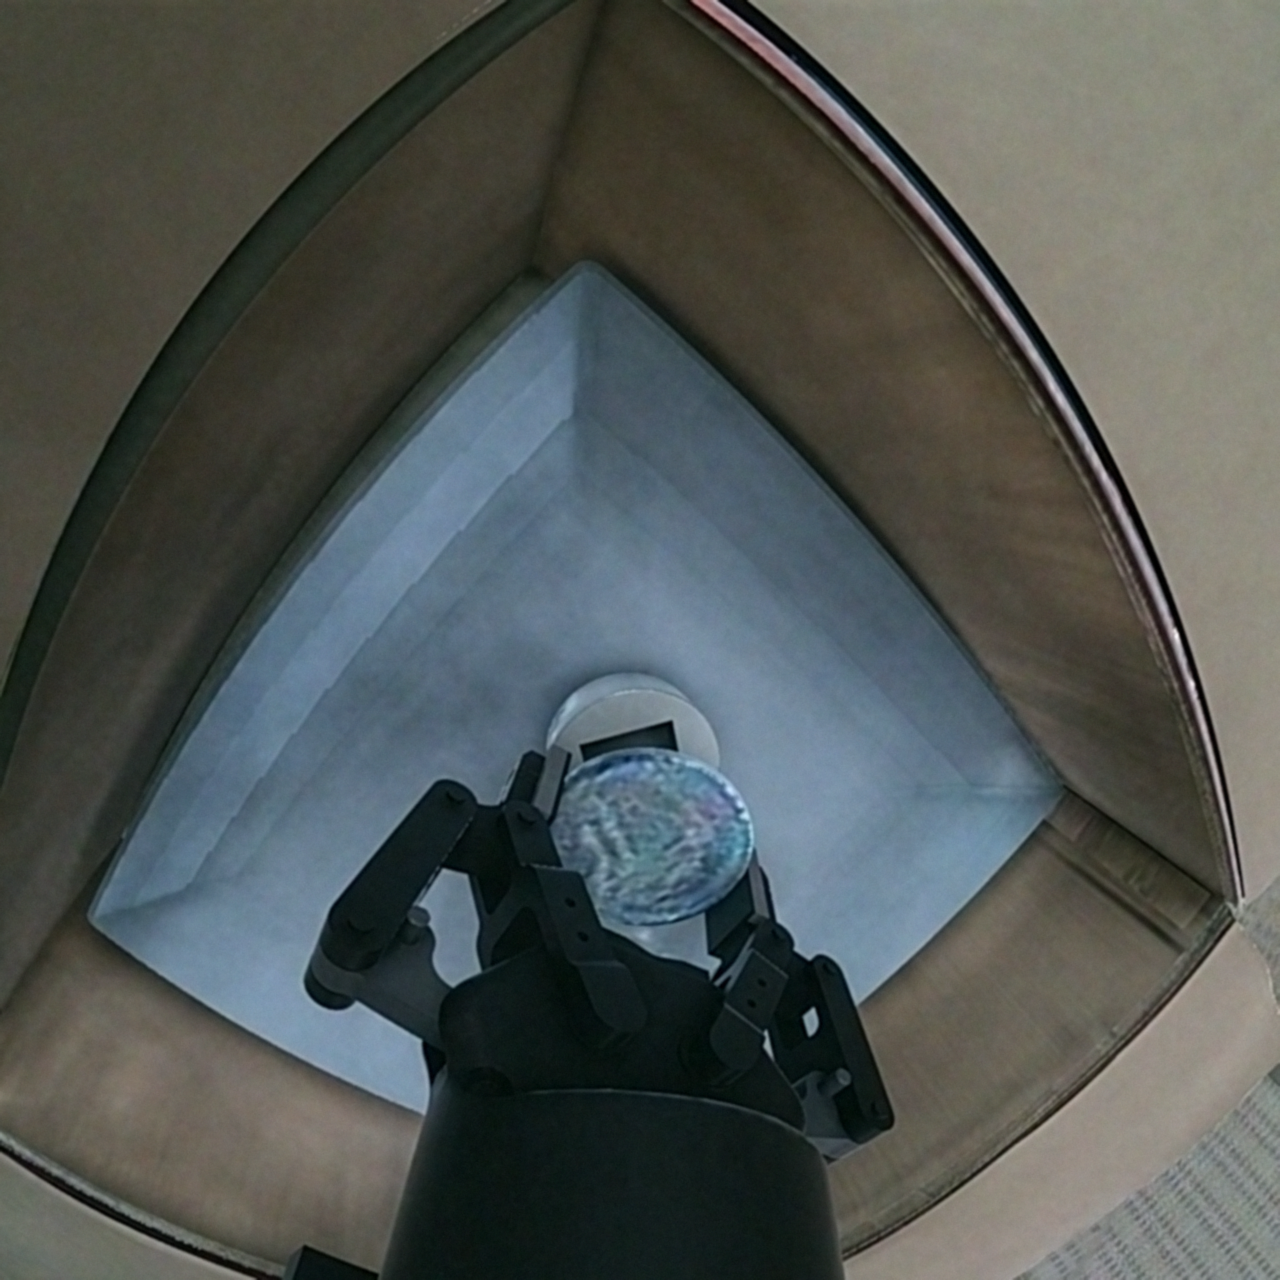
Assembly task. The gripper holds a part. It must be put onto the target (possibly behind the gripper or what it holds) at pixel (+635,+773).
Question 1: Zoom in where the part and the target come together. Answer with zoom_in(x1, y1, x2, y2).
zoom_in(450, 480, 870, 900)
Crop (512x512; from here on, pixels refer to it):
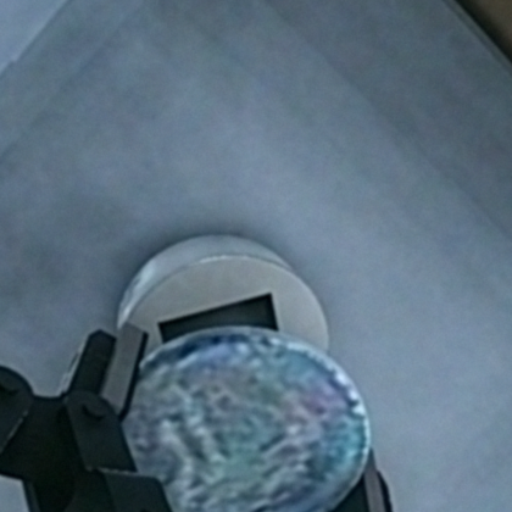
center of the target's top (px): (226, 357)
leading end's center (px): (237, 439)
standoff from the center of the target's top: 28.2 mm
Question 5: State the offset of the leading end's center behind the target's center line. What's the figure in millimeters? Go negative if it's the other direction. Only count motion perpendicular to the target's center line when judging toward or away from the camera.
6.7
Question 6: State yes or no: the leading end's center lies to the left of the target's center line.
yes
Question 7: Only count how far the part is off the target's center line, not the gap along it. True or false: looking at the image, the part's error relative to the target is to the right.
False
